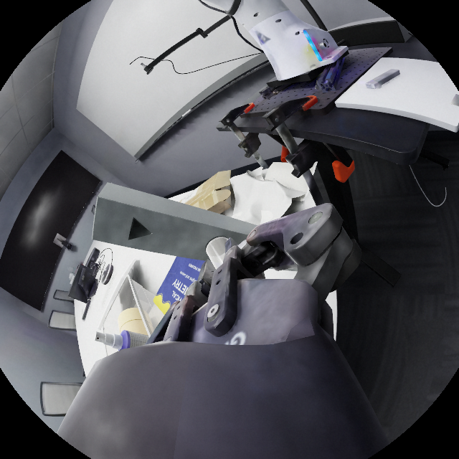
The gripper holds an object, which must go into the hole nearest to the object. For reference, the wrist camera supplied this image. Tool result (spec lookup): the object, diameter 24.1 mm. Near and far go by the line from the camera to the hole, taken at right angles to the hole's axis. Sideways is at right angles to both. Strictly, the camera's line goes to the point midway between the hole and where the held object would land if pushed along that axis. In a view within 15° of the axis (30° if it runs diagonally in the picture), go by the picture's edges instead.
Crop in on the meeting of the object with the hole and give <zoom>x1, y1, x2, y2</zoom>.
<zoom>170, 180, 270, 280</zoom>
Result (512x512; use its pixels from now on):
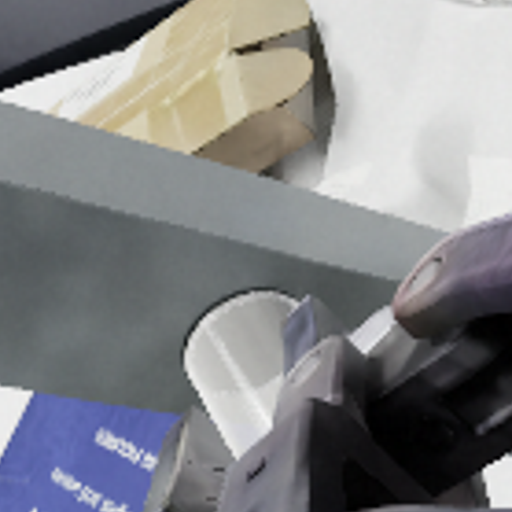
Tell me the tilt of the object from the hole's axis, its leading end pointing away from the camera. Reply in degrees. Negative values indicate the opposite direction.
-4
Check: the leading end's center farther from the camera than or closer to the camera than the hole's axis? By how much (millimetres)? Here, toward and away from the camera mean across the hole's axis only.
closer, 2.4 mm
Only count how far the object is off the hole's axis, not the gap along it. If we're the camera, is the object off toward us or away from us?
toward us
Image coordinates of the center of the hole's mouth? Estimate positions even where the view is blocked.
[247, 345]
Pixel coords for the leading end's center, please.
[248, 345]
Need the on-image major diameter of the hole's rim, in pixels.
136 px
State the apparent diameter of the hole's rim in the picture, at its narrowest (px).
101 px
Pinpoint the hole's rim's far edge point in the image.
[271, 387]
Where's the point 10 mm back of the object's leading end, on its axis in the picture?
[268, 380]
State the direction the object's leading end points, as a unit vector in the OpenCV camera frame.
[-0.40, -0.55, 0.74]
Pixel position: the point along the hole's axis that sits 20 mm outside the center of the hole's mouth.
[285, 413]
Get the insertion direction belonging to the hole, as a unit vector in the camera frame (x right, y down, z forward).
[-0.37, -0.51, 0.78]
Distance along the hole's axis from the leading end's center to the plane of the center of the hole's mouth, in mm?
2.9 mm
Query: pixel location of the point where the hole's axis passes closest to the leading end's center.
[252, 354]
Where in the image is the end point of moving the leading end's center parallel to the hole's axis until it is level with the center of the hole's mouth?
[243, 336]
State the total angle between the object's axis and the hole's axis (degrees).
4 degrees
